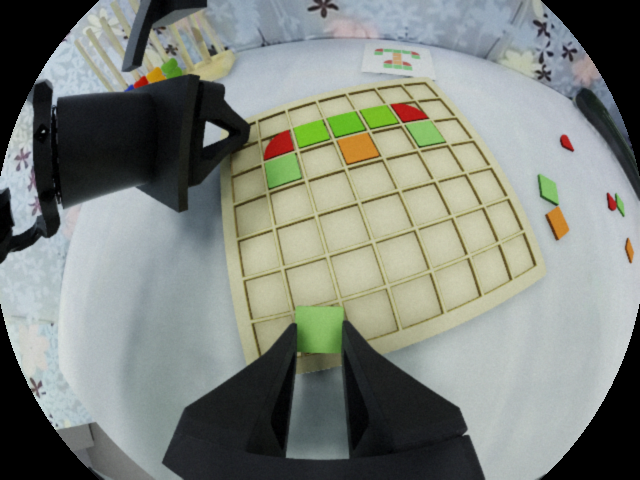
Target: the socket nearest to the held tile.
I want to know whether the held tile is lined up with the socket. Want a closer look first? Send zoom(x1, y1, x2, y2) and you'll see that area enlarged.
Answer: zoom(280, 280, 380, 380)
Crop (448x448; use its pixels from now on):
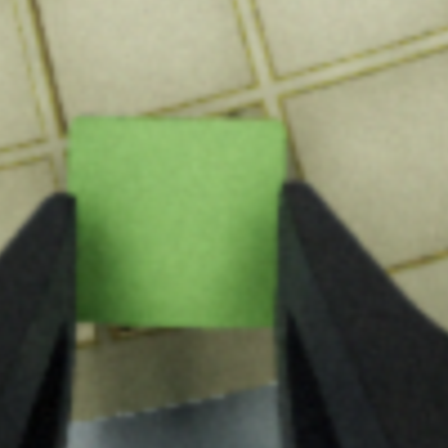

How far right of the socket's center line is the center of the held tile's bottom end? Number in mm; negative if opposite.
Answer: 1

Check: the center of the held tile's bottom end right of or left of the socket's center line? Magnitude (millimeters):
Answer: Right, 1 mm
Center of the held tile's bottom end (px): (177, 219)

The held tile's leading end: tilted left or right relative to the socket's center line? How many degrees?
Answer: Unclear from this view: probably between 24° left and 8° right. I'd look again from closer, or from another side.
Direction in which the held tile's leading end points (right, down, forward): [0.06, 0.23, 0.97]
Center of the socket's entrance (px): (187, 224)

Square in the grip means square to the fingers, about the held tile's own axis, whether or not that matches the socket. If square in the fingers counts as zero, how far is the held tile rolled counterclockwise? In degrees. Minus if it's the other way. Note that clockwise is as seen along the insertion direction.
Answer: 0
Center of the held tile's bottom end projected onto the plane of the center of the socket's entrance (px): (191, 211)

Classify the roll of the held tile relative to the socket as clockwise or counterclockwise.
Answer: Clockwise

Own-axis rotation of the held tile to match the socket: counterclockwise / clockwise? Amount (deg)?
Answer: Counterclockwise, 16°
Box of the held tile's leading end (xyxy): [71, 113, 284, 321]

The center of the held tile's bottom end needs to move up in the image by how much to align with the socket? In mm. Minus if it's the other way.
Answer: -2

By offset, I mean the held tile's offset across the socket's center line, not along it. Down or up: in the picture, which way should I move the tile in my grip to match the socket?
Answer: down

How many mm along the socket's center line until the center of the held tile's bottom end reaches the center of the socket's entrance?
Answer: Unclear when looking along the axis: about 7 to 22 mm. A side view would help.

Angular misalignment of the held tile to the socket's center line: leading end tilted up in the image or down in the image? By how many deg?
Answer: Can't tell exactly from this view: somewhere between 14° up and 18° down. A closer look or another angle would help.
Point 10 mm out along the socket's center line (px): (175, 232)
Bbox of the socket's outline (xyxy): [66, 103, 312, 338]
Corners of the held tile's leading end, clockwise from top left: (74, 113), (284, 117), (280, 321), (71, 315)
